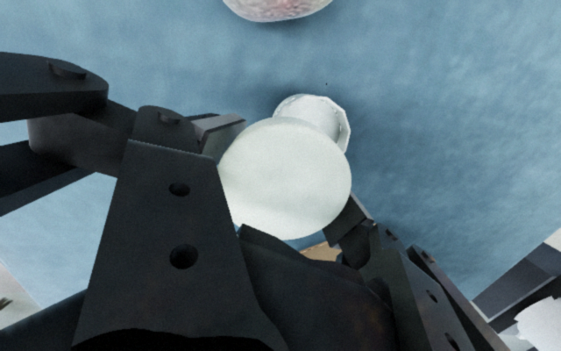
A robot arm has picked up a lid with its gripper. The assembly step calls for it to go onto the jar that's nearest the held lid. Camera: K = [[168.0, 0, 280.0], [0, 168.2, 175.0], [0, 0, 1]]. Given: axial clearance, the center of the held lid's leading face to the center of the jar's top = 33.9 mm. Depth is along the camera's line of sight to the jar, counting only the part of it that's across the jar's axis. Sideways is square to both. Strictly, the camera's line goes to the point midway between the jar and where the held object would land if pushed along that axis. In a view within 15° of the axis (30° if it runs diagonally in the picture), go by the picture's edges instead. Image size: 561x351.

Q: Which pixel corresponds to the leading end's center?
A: [282, 174]
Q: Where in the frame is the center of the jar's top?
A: [310, 139]
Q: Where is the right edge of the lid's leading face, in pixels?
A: [337, 154]
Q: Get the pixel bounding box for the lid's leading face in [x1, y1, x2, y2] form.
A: [225, 116, 338, 217]
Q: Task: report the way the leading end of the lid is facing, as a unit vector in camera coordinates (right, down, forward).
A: [-0.02, -0.47, 0.88]
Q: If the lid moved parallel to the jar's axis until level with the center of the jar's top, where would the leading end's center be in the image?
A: [280, 151]
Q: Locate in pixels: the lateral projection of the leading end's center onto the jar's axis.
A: [324, 159]
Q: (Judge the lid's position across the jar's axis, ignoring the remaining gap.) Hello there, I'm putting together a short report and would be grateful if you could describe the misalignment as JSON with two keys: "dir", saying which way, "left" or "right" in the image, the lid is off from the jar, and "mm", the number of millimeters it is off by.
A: {"dir": "left", "mm": 20.8}
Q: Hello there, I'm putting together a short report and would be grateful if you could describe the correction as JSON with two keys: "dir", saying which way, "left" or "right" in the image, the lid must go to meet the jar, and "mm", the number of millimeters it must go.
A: {"dir": "right", "mm": 20.8}
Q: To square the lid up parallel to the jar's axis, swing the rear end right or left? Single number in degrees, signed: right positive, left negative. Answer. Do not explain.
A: +1.0
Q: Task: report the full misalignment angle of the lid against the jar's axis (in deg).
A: 1.1 deg
